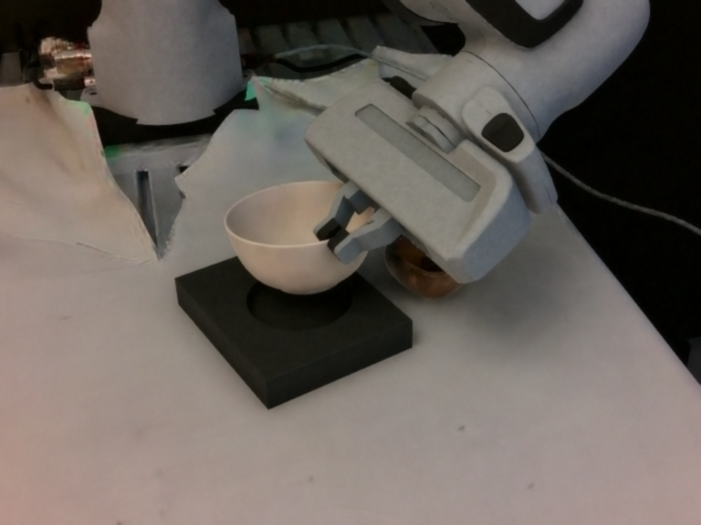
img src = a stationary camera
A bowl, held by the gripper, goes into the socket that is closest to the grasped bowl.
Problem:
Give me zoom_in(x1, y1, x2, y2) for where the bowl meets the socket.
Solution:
zoom_in(200, 180, 420, 400)
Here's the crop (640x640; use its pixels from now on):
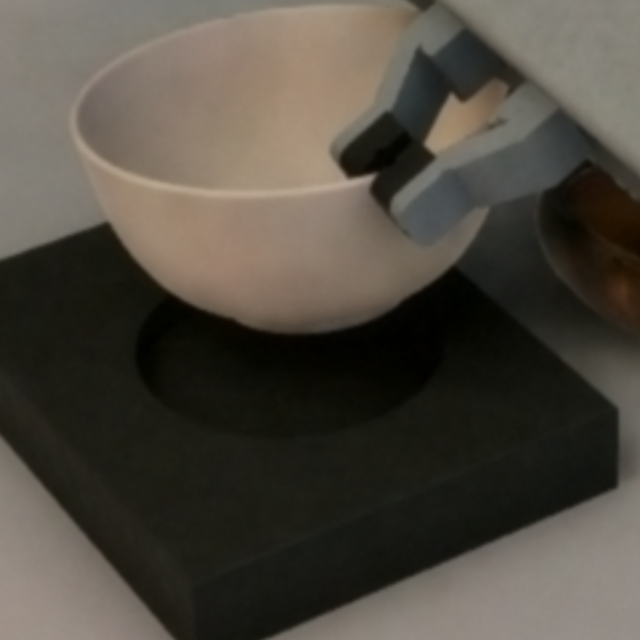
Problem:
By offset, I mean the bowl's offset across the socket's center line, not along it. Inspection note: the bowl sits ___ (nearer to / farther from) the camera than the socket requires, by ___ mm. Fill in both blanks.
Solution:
Farther from, 10.8 mm
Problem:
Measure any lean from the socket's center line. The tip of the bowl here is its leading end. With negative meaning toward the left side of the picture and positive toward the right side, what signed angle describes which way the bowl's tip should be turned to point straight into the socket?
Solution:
-3°
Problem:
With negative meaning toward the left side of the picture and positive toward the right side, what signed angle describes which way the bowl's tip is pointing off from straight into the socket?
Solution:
+3°
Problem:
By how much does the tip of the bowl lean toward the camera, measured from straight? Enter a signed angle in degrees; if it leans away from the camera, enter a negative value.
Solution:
7°
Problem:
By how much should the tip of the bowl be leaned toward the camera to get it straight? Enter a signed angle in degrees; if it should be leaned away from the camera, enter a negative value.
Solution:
-7°
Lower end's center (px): (315,286)
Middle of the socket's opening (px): (290,342)
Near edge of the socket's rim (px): (295,437)
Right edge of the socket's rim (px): (444,333)
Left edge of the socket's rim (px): (135,352)
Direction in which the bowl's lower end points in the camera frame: [0.08, 0.88, 0.46]
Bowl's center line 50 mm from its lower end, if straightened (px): (306,131)
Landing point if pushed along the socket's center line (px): (317,317)
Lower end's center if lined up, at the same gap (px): (288,310)
